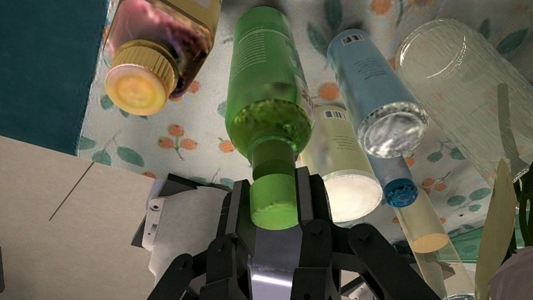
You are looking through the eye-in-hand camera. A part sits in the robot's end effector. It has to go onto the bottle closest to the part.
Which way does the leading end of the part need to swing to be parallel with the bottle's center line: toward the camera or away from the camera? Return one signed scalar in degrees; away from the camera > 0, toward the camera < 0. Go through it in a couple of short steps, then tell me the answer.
If it were straight, the part would be seen about 50° from end-on
It's seen about 56° from end-on
Its back end leans 56 - 50 = 6° away from the camera, so its leading end points toward the camera
Final answer: 6
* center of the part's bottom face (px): (275, 189)
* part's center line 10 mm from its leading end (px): (276, 204)
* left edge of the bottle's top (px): (252, 177)
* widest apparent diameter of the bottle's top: 44 px
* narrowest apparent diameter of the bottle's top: 30 px
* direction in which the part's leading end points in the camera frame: [-0.05, -0.75, 0.66]
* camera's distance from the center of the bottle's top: 18.5 cm
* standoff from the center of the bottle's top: 10.7 mm
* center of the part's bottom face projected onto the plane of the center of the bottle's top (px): (274, 175)
